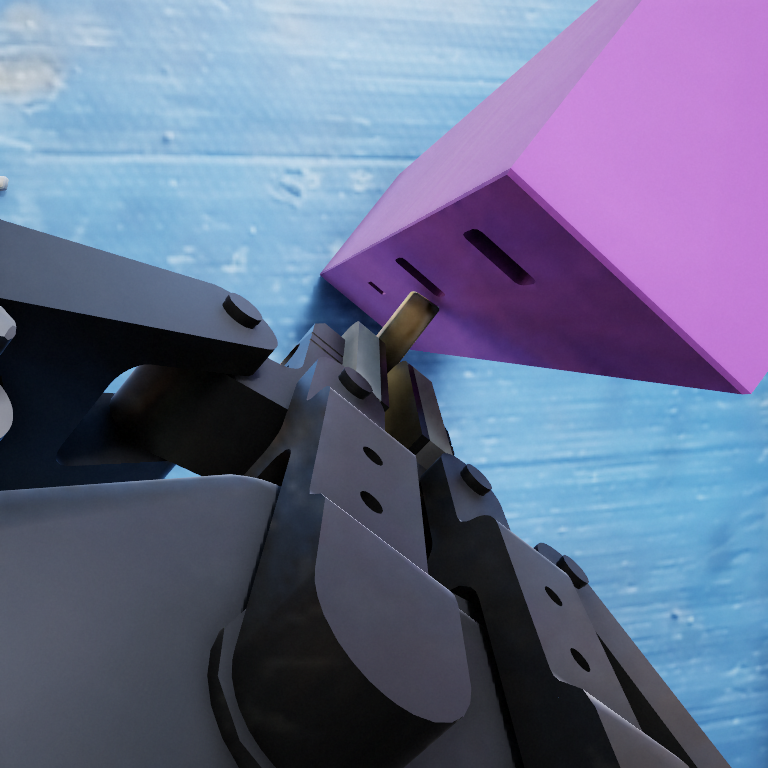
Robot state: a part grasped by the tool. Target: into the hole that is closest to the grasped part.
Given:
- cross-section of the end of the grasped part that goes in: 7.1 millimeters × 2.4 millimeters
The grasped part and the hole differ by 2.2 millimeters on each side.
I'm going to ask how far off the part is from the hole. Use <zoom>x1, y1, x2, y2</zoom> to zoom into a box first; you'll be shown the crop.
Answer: <zoom>350, 240, 520, 410</zoom>
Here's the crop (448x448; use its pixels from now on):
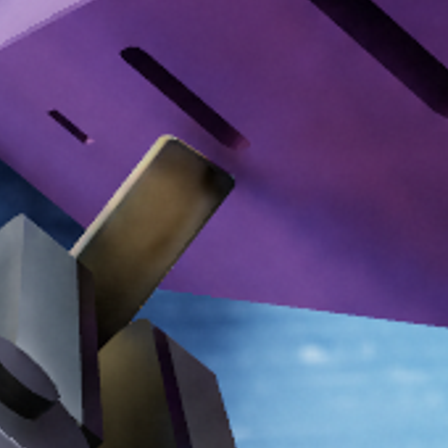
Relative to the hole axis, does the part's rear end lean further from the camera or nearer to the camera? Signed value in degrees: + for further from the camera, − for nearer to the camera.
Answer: -1
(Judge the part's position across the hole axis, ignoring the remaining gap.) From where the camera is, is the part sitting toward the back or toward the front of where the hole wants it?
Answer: back
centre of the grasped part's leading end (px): (205, 152)
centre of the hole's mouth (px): (184, 98)
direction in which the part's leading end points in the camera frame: [0.61, -0.79, 0.08]
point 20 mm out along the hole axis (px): (18, 311)
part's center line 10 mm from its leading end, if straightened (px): (127, 252)
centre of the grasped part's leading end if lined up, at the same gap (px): (180, 104)
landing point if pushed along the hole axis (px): (208, 147)
